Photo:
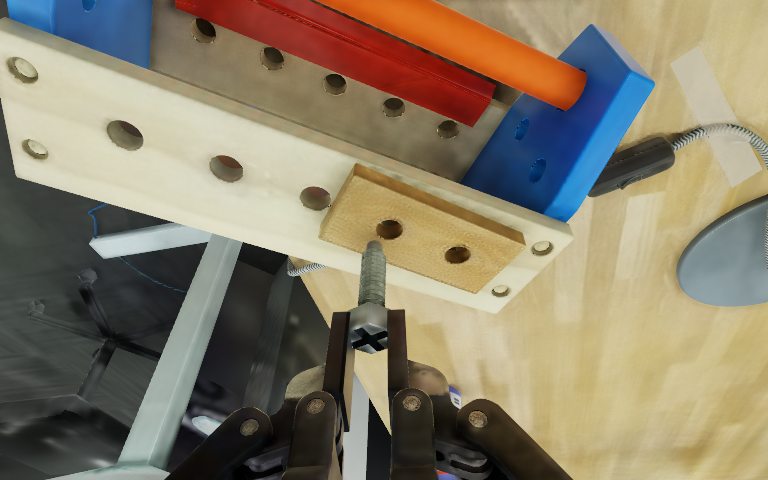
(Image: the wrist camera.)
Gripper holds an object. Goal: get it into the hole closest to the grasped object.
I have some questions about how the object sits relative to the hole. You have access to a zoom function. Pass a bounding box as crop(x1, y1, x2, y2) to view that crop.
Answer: crop(330, 210, 460, 340)
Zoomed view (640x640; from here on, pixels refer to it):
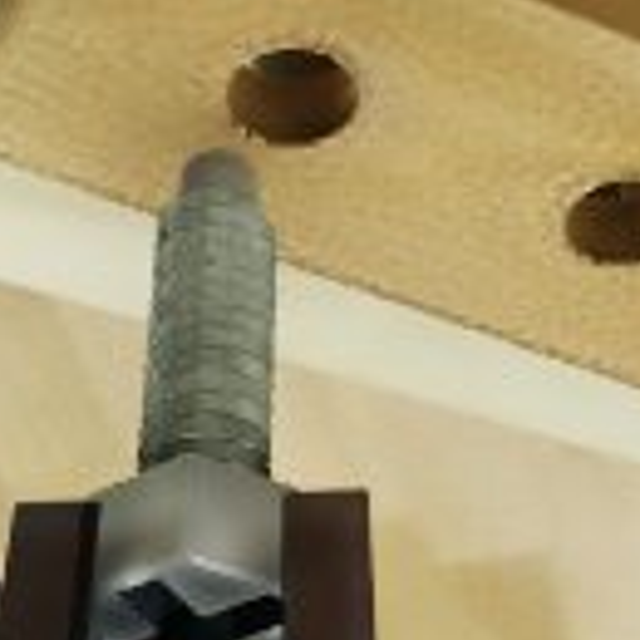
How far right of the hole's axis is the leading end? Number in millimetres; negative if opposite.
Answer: -6.5
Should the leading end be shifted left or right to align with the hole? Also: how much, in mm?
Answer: 6.5 mm right
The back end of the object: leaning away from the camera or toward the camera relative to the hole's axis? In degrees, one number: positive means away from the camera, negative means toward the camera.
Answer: -3
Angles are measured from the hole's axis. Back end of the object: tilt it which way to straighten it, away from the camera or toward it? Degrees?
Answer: Away from the camera, 3°
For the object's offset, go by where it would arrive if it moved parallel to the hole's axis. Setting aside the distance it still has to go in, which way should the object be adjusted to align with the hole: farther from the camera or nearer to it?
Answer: Nearer
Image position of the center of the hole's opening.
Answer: (292, 100)
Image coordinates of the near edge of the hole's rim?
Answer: (295, 51)
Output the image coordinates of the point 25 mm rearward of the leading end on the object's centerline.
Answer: (208, 378)
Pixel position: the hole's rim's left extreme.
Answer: (226, 97)
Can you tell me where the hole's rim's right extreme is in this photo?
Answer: (359, 102)
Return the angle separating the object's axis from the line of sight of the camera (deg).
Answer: 43
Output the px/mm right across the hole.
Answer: 10.8
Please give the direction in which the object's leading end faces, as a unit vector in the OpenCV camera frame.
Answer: [0.02, -0.67, 0.74]
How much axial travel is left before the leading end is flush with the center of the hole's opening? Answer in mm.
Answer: 4.5 mm
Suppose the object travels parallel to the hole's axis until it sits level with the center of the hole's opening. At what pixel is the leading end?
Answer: (221, 141)
